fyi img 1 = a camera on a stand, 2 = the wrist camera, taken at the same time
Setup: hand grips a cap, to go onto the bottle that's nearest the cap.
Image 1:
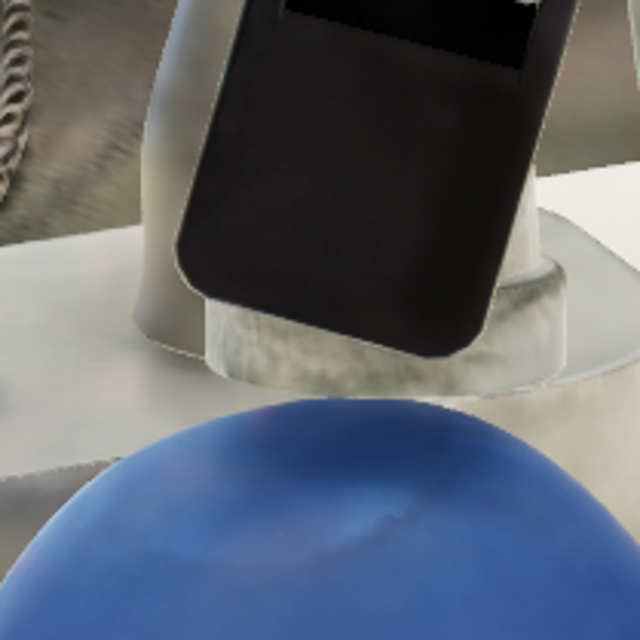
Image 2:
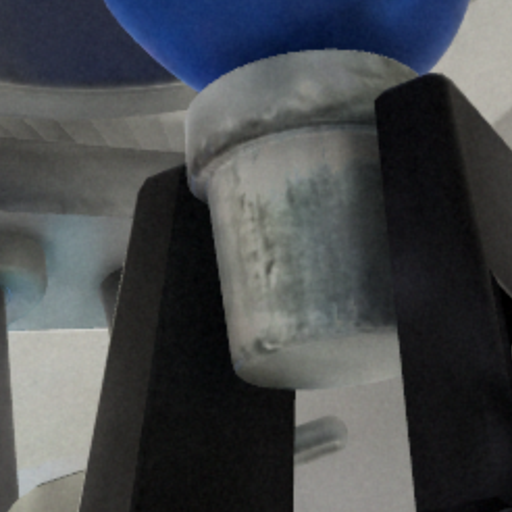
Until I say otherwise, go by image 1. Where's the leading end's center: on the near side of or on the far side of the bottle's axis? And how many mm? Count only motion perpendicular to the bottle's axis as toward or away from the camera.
far side, 2.0 mm

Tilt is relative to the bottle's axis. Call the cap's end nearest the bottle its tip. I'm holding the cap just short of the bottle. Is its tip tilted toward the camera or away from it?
Toward the camera.

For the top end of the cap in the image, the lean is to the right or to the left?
right

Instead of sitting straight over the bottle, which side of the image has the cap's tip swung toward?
Left
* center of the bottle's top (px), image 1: (336, 418)
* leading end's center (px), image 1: (385, 366)
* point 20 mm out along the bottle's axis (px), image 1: (323, 149)
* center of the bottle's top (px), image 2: (331, 88)
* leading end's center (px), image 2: (306, 111)
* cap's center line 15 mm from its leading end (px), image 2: (326, 256)
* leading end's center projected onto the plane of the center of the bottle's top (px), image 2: (298, 87)
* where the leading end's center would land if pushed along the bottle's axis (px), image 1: (387, 406)
